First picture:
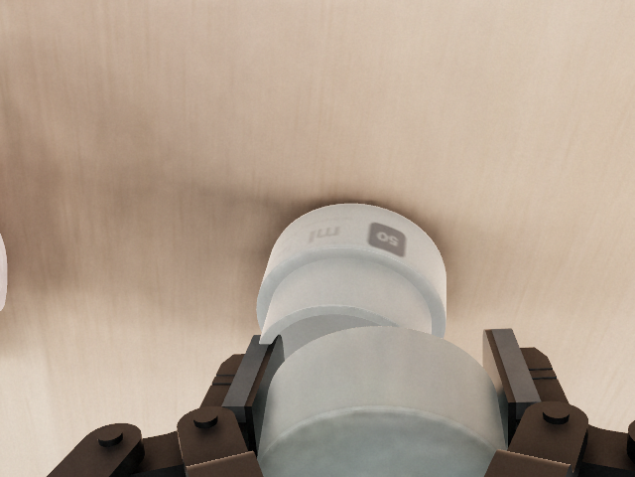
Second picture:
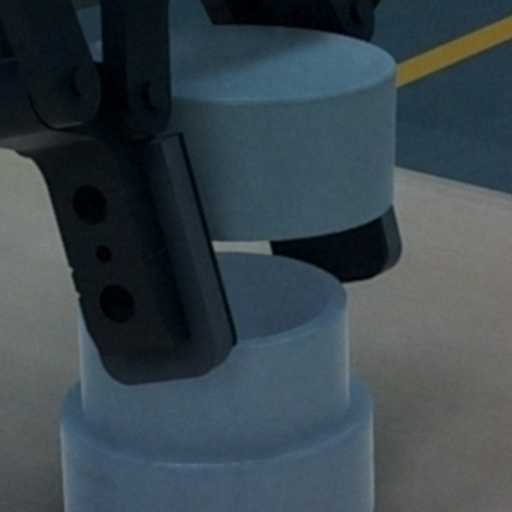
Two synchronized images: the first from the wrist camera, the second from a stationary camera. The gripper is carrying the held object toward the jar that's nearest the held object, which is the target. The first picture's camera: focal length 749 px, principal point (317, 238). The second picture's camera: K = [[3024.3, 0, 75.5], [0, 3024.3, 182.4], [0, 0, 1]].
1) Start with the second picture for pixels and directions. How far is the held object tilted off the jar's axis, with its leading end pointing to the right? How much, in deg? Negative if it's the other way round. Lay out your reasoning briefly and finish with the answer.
Leading end at (231, 195)
20 mm back along its center line: (232, 77)
If it were straight, that would be at (228, 79)
The difference has a component of 4.4 px to the right
At about 6.14 px/mm, that's 4.4 / 6.14 = 0.7 mm
Its tail end leans asin(0.7 / 20) = 2° that way, so its leading end points to the left
Answer: -2

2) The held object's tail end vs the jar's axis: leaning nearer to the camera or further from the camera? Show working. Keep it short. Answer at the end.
If it were straight, the held object would be seen about 71° from end-on
It's seen about 74° from end-on
Its tail end leans 74 - 71 = 3° further from the camera, so its leading end points nearer to the camera
Answer: Further

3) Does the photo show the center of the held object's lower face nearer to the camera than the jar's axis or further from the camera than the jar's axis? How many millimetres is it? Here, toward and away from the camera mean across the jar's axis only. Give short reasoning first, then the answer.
The second picture: leading end at (231, 195), jar at (212, 297)
The first picture: leading end at (381, 410), jar at (341, 372)
Let g be the gap along the axis, d the offset away from the second picture's camera, and s the offset to the right in the second picture
s ≈ 3.7 mm
In the second picture it looks 16.7 mm out along the axis: 0.93 g + 0.36 d = 16.7
In the first picture it looks 10.4 mm across the axis (right is positive): 0.75 d + 0.66 s = 10.4
Solving: g = 13.8 mm, d = 10.6 mm
Answer: Further, 10.6 mm
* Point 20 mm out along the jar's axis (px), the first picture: (331, 435)
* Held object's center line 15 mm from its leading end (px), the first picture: (381, 464)
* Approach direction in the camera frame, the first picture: [0.14, -0.59, 0.80]
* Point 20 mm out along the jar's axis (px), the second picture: (208, 182)
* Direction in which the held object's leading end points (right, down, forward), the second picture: [0.01, 0.96, 0.27]
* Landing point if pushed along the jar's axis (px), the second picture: (233, 273)
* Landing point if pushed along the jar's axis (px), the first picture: (385, 367)

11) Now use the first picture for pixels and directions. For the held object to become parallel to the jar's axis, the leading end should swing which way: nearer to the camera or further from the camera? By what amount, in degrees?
Nearer, 1°
